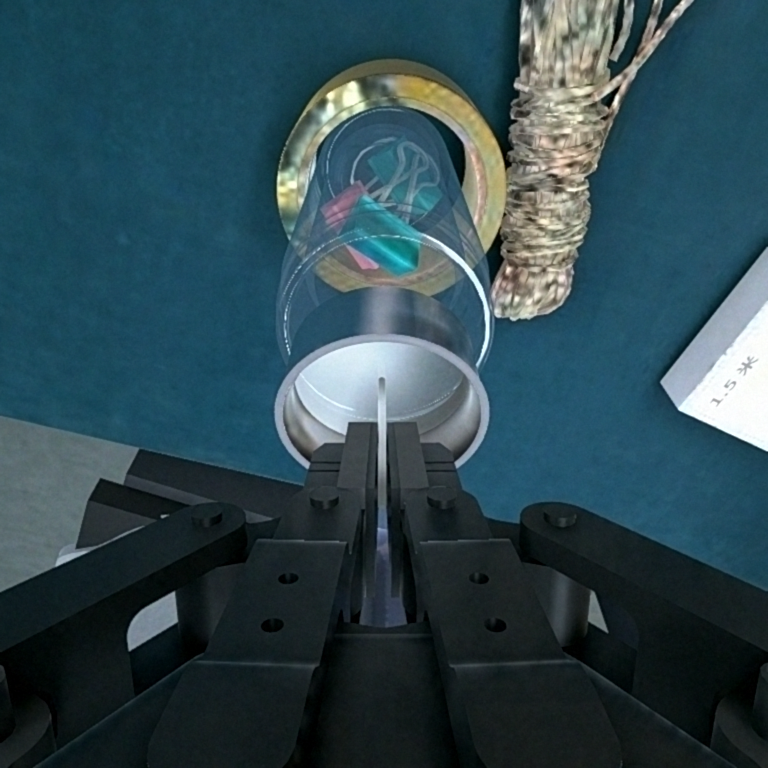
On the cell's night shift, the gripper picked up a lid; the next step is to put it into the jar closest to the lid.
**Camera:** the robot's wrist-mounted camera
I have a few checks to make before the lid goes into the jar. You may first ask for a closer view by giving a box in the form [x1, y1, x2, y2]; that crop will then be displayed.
[80, 120, 550, 590]
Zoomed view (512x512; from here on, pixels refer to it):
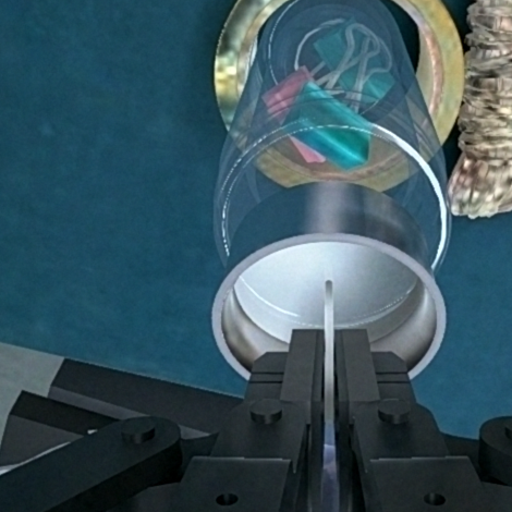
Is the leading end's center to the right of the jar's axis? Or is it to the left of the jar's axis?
Left
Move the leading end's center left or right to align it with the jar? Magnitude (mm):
Right, 1 mm
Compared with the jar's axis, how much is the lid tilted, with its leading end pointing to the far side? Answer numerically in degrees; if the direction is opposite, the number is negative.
-11
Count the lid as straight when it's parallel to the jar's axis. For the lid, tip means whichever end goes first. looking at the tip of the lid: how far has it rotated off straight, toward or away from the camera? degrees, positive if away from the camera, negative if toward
-11°
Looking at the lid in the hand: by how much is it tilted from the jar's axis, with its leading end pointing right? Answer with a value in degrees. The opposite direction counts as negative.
0
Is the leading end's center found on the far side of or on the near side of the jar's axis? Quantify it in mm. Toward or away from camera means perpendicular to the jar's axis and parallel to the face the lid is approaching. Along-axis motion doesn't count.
Far side, 1 mm
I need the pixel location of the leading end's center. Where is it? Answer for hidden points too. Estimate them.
(328, 264)
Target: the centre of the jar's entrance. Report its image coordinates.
(332, 231)
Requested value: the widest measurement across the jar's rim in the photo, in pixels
211 px
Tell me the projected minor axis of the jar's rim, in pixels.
190 px
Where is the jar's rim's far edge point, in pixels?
(332, 320)
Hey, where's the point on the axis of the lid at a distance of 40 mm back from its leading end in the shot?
(329, 392)
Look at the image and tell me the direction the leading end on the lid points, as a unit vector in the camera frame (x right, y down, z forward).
[0.00, -0.66, 0.75]
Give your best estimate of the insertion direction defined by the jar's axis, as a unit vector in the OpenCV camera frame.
[0.00, -0.51, 0.86]
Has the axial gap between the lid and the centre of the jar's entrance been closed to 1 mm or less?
No
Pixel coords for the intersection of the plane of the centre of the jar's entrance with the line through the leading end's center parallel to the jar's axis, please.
(328, 233)
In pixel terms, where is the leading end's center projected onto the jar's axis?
(332, 262)
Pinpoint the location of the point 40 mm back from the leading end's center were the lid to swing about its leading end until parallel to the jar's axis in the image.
(328, 364)
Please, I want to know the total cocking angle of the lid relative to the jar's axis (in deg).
11°
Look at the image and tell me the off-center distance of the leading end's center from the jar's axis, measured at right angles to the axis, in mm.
1 mm
